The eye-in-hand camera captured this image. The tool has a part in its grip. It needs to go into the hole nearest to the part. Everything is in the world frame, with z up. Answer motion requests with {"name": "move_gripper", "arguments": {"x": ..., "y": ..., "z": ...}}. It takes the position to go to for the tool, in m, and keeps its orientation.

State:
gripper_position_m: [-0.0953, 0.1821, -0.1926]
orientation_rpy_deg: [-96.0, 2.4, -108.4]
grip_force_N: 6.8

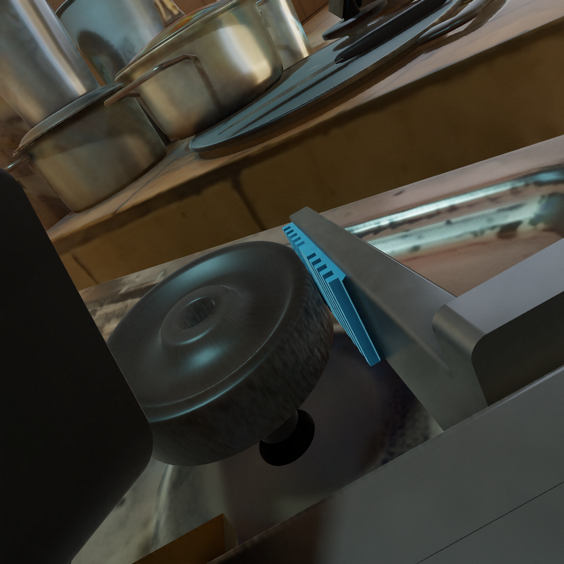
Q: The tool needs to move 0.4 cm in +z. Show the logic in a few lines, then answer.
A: Now at [-0.0953, 0.1821, -0.1926]
Move by [0.0000, 0.0000, 0.0040]
x: -0.0953 + 0.0000 = -0.0953
y: 0.1821 + 0.0000 = 0.1821
z: -0.1926 + 0.0040 = -0.1886
So: {"name": "move_gripper", "arguments": {"x": -0.0953, "y": 0.1821, "z": -0.1886}}

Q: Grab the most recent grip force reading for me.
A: 6.8 N

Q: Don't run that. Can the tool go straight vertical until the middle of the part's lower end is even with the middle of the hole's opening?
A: {"name": "move_gripper", "arguments": {"x": -0.0953, "y": 0.1821, "z": -0.1989}}
